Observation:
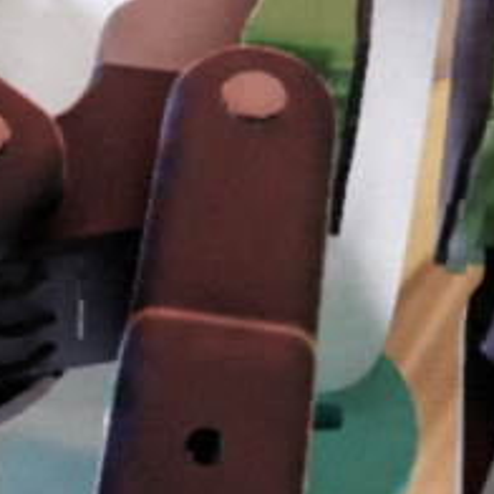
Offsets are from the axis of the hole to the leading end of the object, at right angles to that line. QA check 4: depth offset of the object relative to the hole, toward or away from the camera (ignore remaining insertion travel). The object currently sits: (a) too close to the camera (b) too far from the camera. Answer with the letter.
b
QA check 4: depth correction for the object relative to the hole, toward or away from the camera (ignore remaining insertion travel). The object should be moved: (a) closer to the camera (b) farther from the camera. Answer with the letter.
a
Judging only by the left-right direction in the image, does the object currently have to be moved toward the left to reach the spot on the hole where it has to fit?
Yes
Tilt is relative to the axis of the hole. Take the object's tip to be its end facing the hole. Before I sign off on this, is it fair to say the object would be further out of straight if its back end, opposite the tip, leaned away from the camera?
No
